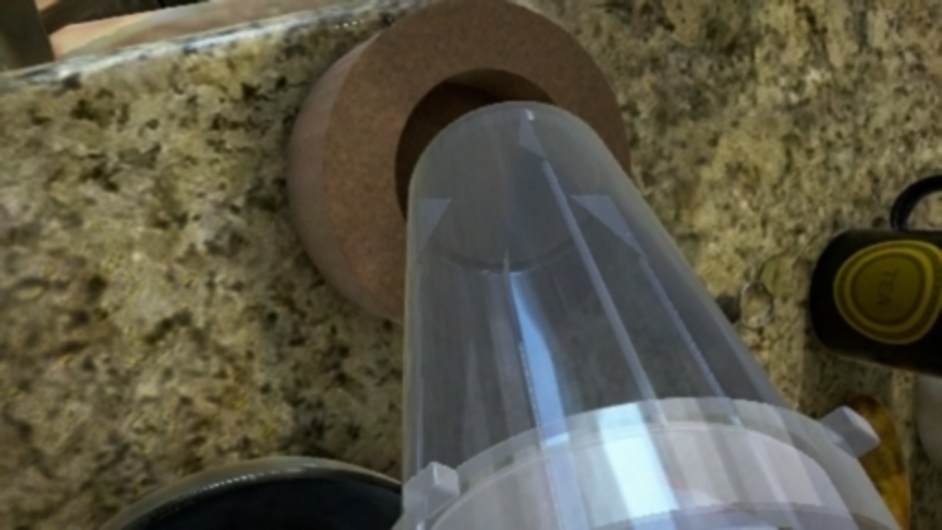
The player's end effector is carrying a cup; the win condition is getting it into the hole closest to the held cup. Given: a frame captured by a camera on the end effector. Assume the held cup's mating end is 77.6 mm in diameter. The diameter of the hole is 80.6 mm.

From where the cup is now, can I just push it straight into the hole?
No. Tilt the cup's rear end 33.4° toward the top of the picture and 19.3° away from the viewer, pivoting on its leading end. Move the cup 6.4 mm toward the top of the picture and 6.7 mm away from the viewer. Then push it straight in.
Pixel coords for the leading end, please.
(510, 191)
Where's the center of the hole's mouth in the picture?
(493, 174)
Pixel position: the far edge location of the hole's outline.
(580, 170)
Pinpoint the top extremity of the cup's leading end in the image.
(515, 99)
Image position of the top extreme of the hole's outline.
(487, 68)
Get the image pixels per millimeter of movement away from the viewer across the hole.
2.3
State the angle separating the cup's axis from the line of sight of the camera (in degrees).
35.3
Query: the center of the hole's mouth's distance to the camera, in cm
29.1 cm
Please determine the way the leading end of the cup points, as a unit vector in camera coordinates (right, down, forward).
[-0.13, -0.63, 0.77]
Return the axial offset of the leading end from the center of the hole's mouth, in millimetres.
25.1
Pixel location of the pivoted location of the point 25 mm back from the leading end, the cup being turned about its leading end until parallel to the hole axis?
(547, 190)
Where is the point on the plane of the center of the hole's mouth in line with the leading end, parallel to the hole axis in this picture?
(478, 192)
